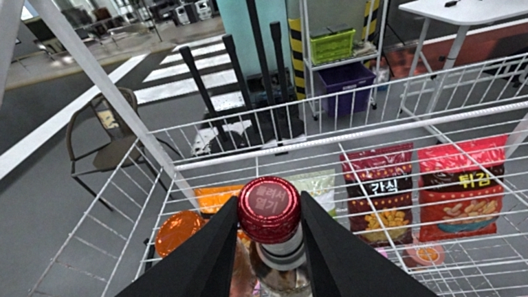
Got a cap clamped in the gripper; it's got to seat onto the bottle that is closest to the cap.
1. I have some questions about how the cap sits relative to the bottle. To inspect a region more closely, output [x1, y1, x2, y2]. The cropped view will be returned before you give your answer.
[230, 160, 350, 280]
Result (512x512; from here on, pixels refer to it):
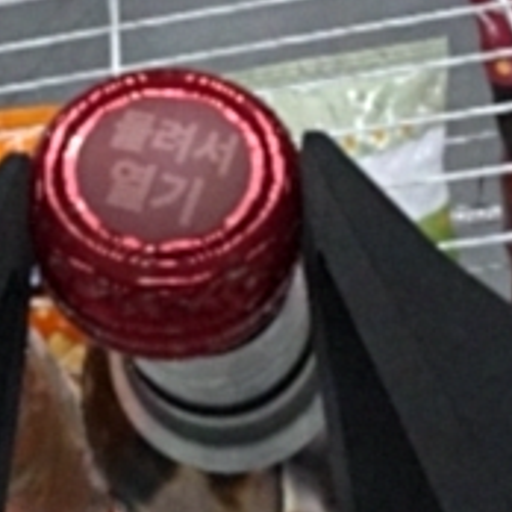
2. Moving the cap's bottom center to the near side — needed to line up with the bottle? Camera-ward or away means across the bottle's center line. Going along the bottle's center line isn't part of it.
No
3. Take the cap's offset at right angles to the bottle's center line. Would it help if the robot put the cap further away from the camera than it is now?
Yes
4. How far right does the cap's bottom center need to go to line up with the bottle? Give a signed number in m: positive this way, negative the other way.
0.003
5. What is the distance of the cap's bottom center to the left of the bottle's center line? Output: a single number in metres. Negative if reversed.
0.003
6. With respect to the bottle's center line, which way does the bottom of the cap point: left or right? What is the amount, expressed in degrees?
9° left
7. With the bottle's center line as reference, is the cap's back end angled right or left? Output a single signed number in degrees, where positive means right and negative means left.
9
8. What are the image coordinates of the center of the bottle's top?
(203, 266)
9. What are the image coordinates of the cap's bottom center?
(167, 232)
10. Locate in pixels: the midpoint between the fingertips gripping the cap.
(165, 175)
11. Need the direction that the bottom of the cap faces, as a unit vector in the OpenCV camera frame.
[0.05, 0.78, 0.62]
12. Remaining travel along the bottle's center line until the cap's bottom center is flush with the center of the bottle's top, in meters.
0.022 m
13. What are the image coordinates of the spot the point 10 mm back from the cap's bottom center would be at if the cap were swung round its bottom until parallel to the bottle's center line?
(153, 195)
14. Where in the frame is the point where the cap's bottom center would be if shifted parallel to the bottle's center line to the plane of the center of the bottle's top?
(192, 299)
